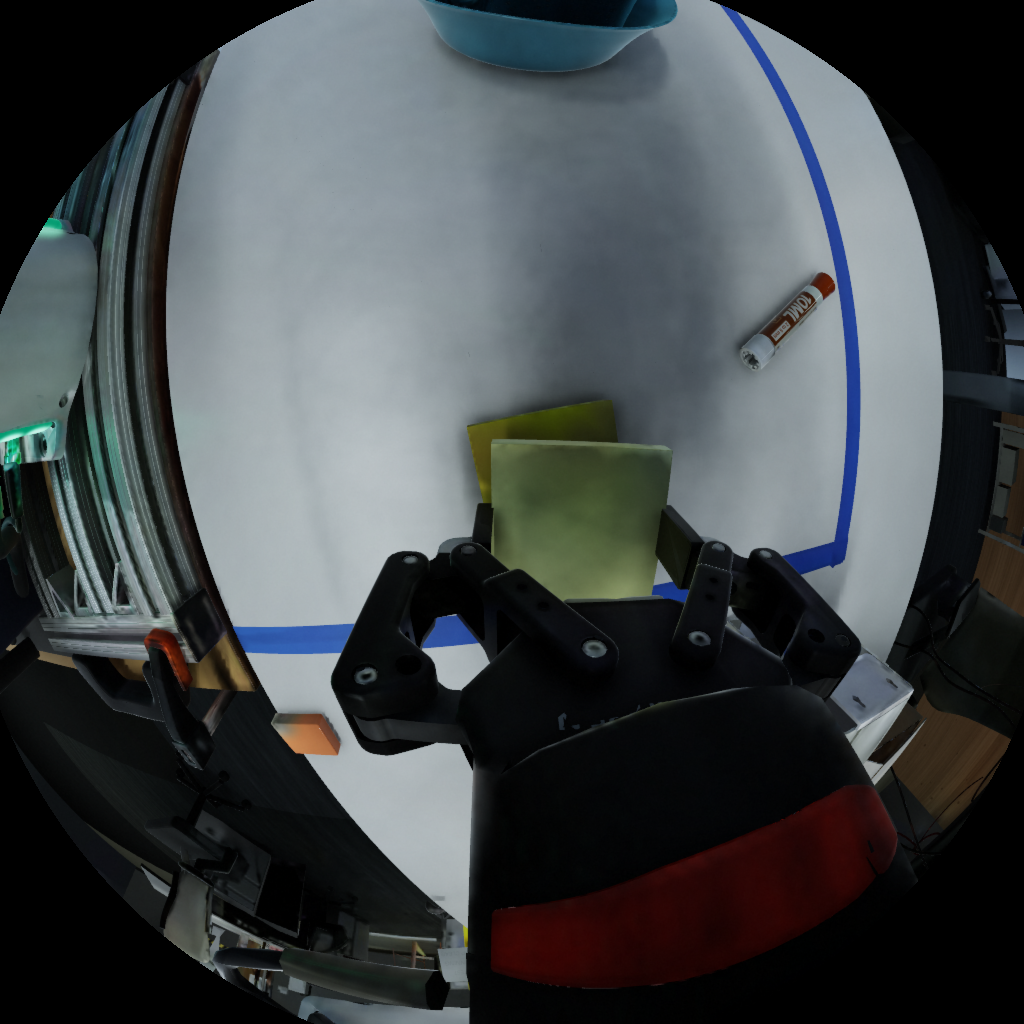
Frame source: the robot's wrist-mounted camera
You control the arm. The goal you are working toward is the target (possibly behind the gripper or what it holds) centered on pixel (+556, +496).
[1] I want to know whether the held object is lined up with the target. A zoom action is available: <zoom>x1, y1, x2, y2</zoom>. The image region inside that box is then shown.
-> <zoom>350, 400, 670, 720</zoom>
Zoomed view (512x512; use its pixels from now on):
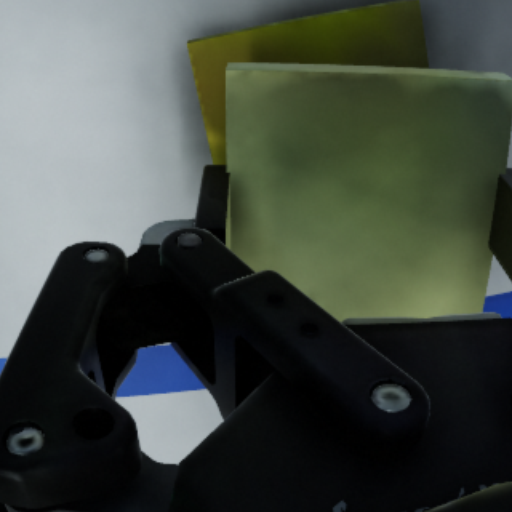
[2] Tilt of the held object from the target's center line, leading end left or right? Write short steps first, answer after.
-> Leading end at [364, 199]
10 mm back along its center line: [370, 212]
If it were straight, that would be at [373, 211]
The difference has a component of 3.3 px left
At about 3.56 px/mm, that's 3.3 / 3.56 = 0.9 mm
Its rear end leans asin(0.9 / 10) = 5° that way, so its leading end points right
Answer: Right
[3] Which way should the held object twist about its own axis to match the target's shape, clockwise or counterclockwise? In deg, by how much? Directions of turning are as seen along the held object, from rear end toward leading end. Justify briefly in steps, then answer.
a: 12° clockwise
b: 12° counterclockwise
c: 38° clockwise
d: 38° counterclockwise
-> Across its leading end, its midline runs from [227, 197] to [490, 200]
Matched to the target, that would run from [230, 223] to [491, 174]
So it's rolled about 12° clockwise
Answer: b
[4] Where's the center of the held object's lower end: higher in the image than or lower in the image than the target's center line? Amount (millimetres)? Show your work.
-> Leading end at [364, 199], target at [330, 154]
Gap along the axis ≈ 31.4 mm
Pushed straight on, it lands at [339, 169]
Its miss has a component of 14.7 px toward the bottom of the picture
Scale that way ≈ 2.92 px/mm
Offset = 14.7 / 2.92 = 5.0 mm
Answer: Lower, 5.0 mm
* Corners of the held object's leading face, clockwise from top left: [227, 62], [506, 73], [470, 310], [228, 312]
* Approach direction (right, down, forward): [-0.10, -0.29, 0.95]
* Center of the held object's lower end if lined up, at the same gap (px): [354, 182]
